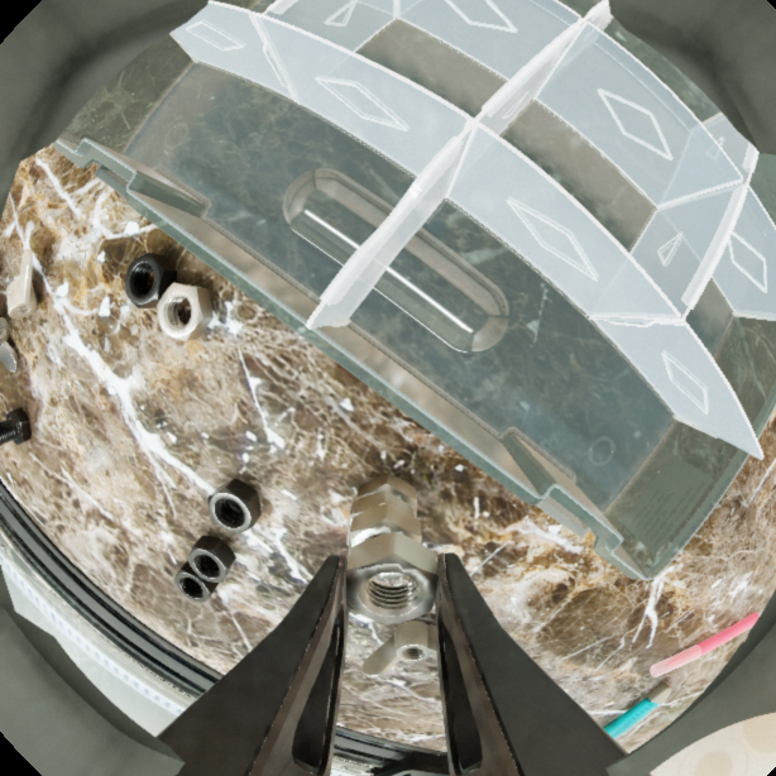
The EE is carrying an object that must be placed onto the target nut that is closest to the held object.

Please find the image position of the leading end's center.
[391, 566]
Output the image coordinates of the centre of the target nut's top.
[384, 554]
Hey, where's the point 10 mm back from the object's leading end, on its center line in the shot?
[391, 589]
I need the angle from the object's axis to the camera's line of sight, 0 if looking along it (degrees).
40 degrees
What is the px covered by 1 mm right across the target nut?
3.0
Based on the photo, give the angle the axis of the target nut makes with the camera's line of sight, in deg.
37 degrees
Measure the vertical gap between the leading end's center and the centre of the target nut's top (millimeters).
14 mm
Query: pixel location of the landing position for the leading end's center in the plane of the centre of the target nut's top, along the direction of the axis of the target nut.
[392, 540]
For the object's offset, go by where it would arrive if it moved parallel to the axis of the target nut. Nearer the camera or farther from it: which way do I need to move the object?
Farther from it.
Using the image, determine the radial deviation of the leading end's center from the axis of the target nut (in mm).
6 mm
